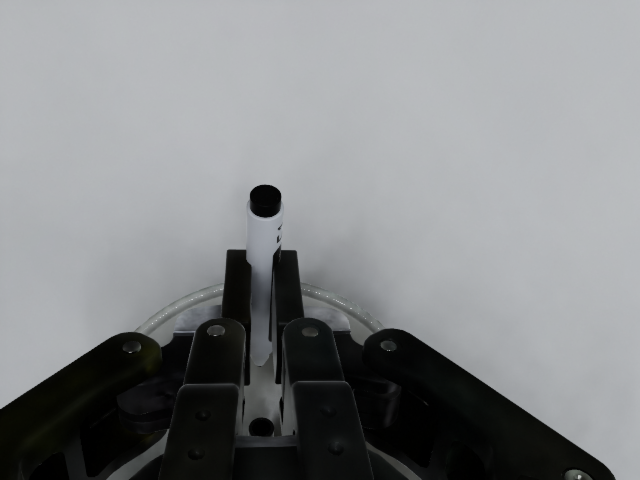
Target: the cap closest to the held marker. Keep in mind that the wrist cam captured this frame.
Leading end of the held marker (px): (259, 366)
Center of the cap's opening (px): (261, 427)
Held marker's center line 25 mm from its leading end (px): (260, 330)
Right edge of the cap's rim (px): (270, 427)
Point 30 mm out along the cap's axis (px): (263, 378)
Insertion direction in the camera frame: [-0.08, 0.79, 0.61]
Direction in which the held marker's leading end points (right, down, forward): [-0.09, 0.64, 0.76]
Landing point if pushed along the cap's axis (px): (257, 417)
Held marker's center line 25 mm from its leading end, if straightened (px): (260, 318)

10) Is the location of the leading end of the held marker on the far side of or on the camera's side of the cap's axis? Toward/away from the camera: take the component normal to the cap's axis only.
Far side

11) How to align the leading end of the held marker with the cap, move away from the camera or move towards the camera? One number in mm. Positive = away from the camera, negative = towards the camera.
-5.0

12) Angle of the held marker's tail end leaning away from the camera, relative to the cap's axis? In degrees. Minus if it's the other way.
-12

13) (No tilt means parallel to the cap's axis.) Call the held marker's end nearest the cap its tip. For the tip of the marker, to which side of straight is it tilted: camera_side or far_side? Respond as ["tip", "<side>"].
["tip", "far_side"]
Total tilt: 12°
